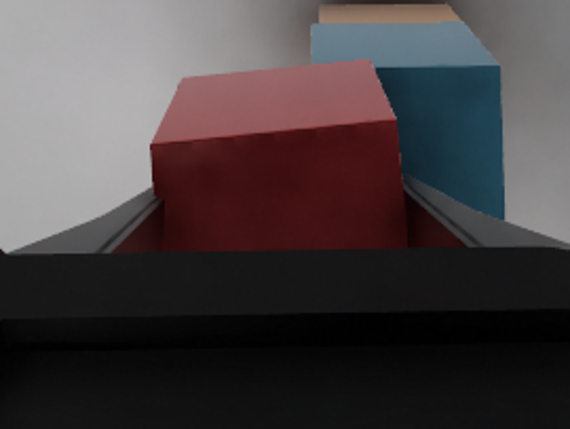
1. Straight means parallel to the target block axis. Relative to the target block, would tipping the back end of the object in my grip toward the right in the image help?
No
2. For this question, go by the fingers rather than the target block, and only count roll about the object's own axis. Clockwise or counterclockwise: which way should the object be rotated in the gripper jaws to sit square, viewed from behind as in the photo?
Clockwise
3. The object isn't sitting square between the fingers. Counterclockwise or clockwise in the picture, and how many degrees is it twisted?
Counterclockwise, 5.0°
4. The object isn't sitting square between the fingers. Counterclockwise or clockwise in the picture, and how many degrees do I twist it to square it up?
Clockwise, 5.0°
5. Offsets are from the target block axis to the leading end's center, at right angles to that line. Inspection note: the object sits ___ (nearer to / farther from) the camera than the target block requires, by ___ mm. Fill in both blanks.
Nearer to, 3.1 mm
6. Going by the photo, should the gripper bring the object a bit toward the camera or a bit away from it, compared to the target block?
A bit away from the camera, 3.1 mm.
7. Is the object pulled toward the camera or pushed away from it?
pulled
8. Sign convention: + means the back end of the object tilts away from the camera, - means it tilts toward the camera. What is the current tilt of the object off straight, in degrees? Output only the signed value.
-1.8
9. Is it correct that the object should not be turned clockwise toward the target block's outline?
No
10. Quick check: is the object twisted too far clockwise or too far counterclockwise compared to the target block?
counterclockwise
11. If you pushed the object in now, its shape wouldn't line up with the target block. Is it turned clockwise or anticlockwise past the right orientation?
It's turned anticlockwise past it.
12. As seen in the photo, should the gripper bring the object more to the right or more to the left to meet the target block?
It should bring it more to the right.
